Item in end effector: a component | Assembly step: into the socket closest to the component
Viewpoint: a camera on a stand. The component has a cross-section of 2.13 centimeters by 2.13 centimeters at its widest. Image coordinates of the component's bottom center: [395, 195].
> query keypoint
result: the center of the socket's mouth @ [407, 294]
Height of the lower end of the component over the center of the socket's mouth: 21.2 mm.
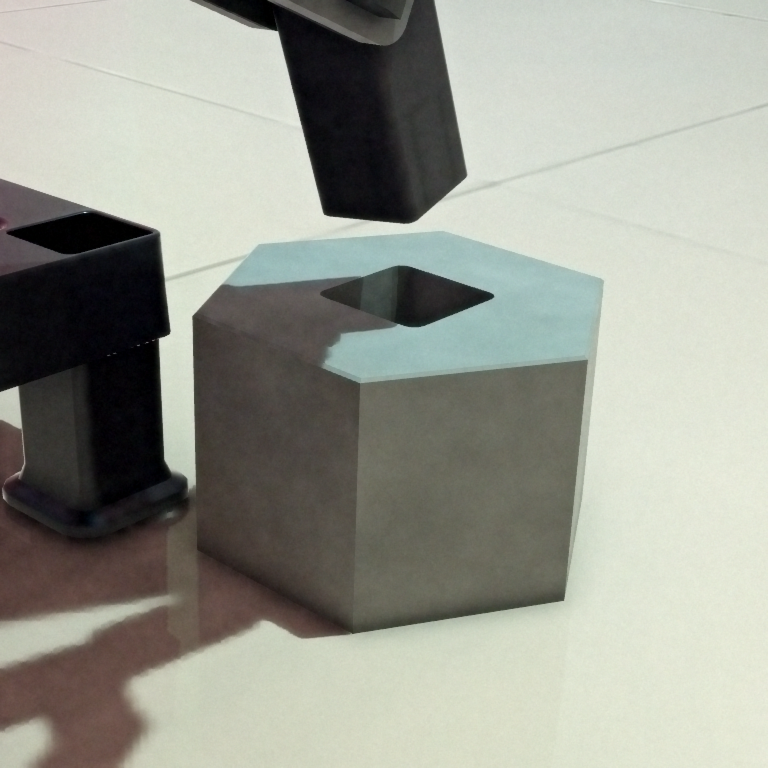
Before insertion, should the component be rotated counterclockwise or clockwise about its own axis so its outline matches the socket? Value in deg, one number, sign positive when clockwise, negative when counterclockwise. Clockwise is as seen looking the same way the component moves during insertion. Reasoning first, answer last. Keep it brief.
Across its bottom, its midline runs from [350, 191] to [443, 199]
Matched to the socket, that would run from [354, 187] to [438, 202]
So it's rolled about 8° counterclockwise
Answer: 8
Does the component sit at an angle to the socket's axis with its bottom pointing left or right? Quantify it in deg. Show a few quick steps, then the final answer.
Bottom at [395, 195]
20 mm back along its center line: [374, 95]
If it were straight, that would be at [399, 89]
The difference has a component of 25.4 px left
At about 5.5 px/mm, that's 25.4 / 5.5 = 4.6 mm
Its top leans asin(4.6 / 20) = 13° that way, so its bottom points right
Answer: 13 degrees right
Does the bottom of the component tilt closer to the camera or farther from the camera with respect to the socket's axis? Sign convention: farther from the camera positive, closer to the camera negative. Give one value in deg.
8
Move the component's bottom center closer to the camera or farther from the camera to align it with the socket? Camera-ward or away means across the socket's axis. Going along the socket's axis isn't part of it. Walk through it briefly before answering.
Bottom at [395, 195], socket at [407, 294]
Gap along the axis ≈ 21.2 mm
Pushed straight in, it lands at [391, 300]
Its miss has a component of 6.4 px closer to the camera
Scale that way ≈ 1.81 px/mm
Offset = 6.4 / 1.81 = 3.5 mm
Answer: Farther
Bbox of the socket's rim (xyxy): [314, 263, 500, 329]
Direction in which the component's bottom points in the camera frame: [0.20, 0.84, 0.51]
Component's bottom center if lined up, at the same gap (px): [412, 190]
